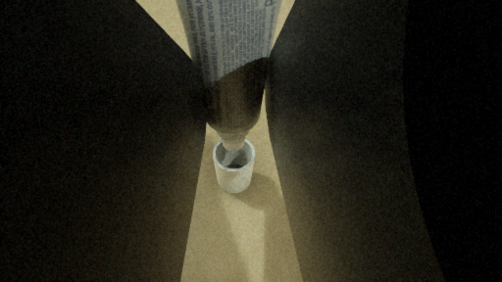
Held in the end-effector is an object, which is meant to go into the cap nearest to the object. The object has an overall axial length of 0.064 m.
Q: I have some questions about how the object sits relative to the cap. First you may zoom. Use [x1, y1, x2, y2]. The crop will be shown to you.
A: [150, 50, 310, 210]
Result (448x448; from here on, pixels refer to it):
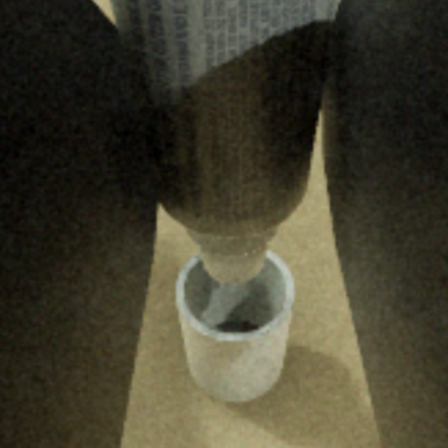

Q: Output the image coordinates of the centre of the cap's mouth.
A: (235, 289)

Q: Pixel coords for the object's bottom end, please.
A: (233, 262)

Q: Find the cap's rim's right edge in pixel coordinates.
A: (286, 289)

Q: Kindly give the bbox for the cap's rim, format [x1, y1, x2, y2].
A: [184, 248, 286, 332]

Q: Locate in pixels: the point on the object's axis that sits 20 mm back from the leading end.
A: (231, 147)

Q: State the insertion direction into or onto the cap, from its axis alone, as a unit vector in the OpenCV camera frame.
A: [-0.05, 0.58, 0.81]

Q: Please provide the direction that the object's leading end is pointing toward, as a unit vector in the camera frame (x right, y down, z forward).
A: [-0.04, 0.56, 0.83]

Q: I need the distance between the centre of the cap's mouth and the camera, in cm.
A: 10.4 cm

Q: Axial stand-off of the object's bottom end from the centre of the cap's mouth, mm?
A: 8.5 mm

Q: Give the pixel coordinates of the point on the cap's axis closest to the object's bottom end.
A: (236, 249)

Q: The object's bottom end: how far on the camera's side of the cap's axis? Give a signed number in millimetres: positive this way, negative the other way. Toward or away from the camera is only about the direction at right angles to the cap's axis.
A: 1.8

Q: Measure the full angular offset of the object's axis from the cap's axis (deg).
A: 2
